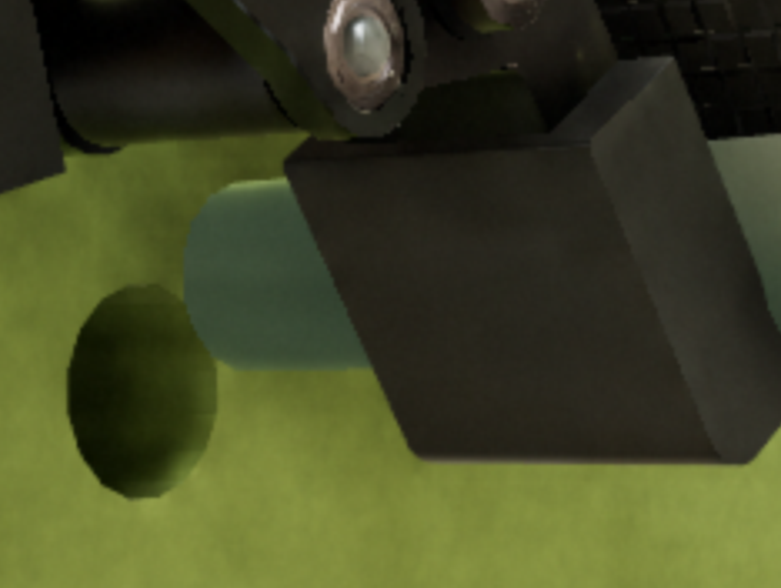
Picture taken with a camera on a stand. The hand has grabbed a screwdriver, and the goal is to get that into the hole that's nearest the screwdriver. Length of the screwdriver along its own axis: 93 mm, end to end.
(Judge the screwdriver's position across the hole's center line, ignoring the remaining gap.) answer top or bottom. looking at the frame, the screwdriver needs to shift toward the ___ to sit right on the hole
bottom
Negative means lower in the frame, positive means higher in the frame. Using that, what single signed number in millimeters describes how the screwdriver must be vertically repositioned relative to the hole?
-5.9 mm
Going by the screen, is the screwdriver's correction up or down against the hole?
The correction is down on the screen.
